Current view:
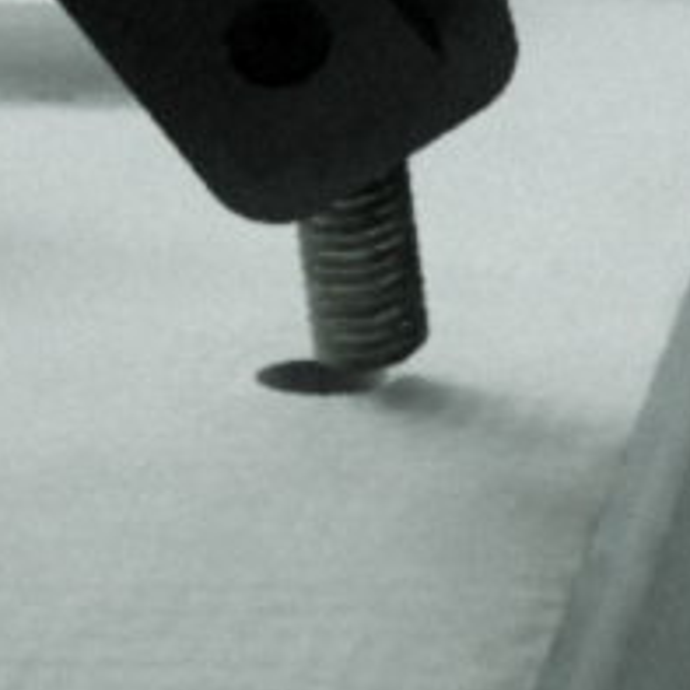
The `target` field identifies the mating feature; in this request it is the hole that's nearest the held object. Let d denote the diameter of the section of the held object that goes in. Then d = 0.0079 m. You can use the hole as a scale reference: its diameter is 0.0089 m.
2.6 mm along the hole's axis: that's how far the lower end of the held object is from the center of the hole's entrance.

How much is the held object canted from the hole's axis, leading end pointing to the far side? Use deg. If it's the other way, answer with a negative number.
15

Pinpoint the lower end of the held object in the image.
(371, 342)

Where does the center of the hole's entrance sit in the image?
(324, 375)

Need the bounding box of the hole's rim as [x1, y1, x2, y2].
[256, 357, 391, 393]

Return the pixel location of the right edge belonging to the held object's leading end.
(431, 336)

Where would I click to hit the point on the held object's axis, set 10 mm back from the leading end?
(354, 211)

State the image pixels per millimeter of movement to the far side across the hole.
4.0

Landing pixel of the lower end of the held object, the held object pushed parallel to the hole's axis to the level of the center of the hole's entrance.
(371, 380)

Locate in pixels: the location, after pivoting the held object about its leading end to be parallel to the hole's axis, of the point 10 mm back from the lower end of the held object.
(371, 196)
